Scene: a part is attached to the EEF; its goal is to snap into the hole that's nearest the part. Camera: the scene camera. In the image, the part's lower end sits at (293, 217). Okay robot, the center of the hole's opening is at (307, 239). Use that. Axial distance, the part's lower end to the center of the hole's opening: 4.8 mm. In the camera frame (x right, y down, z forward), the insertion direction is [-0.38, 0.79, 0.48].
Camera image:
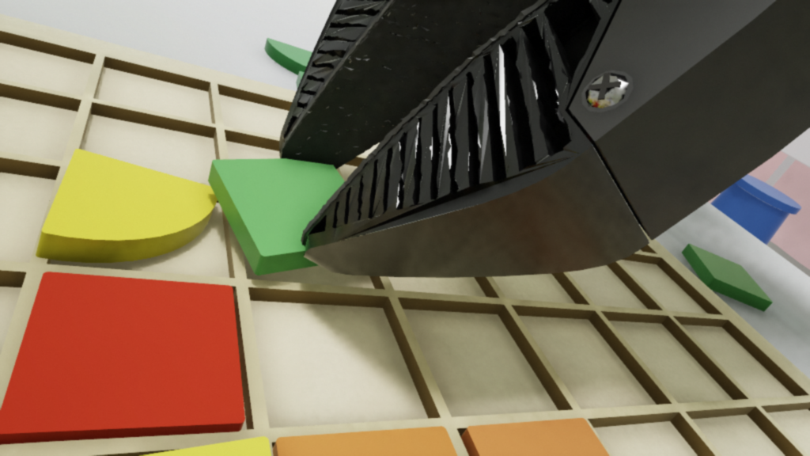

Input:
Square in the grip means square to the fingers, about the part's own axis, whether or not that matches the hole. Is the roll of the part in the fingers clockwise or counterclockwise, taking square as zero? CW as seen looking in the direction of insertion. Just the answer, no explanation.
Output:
Counterclockwise
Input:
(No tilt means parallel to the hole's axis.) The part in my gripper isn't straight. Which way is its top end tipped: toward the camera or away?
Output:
Toward the camera.
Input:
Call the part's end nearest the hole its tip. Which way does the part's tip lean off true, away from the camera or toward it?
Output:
Away
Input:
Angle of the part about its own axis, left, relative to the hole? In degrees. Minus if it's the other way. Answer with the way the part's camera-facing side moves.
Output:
-16.6
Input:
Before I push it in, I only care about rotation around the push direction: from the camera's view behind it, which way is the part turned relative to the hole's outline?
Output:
Counterclockwise
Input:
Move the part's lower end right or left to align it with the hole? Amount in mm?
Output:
Right, 4.0 mm
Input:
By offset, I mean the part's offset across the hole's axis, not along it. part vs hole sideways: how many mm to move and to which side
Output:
4.0 mm, right
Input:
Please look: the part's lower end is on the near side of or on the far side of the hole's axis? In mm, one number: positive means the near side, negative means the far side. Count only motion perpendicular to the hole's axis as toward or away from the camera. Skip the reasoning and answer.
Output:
1.3
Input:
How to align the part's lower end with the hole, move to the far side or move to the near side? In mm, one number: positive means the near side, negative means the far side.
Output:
-1.3
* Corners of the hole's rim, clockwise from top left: (233, 192), (351, 210), (385, 289), (245, 279)
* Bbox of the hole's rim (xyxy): [233, 192, 385, 289]
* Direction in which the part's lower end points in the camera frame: [-0.39, 0.72, 0.58]
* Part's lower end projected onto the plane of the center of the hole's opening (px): (287, 236)
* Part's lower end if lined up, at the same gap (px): (313, 221)
